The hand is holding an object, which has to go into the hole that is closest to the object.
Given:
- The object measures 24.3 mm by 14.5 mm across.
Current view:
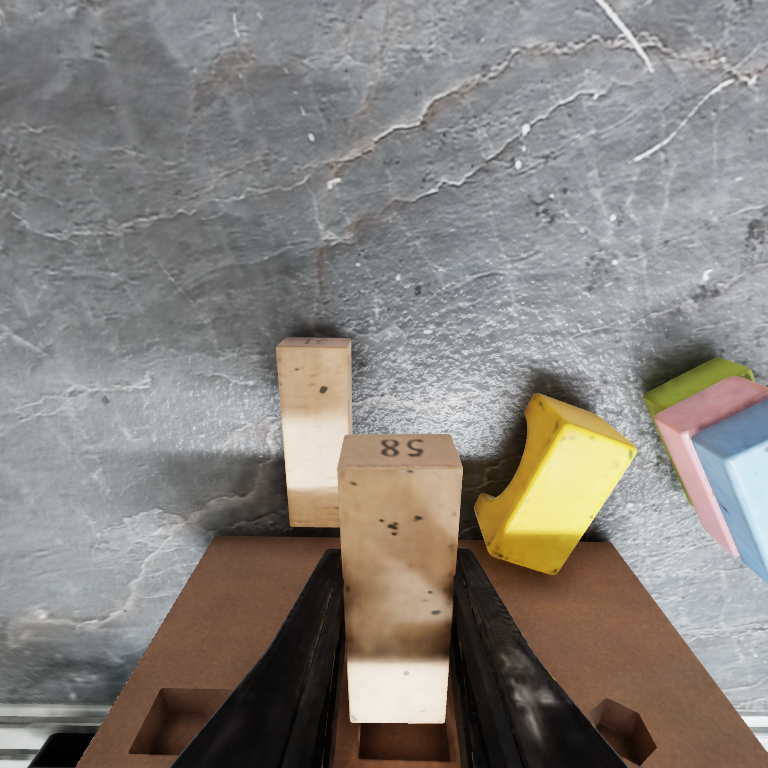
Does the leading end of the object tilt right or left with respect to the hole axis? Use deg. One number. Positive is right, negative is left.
1
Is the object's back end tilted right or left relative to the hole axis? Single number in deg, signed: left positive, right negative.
1
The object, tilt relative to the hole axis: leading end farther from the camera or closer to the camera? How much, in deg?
0 deg
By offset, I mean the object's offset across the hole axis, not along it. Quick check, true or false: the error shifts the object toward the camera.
False
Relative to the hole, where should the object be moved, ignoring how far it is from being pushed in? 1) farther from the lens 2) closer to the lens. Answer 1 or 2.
2
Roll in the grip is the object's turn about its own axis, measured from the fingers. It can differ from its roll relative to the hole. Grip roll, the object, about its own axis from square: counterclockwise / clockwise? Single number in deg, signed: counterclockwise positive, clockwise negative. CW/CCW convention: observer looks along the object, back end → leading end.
1
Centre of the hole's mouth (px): (405, 724)
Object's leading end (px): (396, 693)
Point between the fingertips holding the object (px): (397, 573)
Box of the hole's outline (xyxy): [356, 692, 457, 761]
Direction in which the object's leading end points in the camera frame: [0.00, 0.94, 0.33]
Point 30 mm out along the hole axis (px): (408, 646)
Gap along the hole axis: 9.9 mm
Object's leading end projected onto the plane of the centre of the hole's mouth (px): (395, 717)
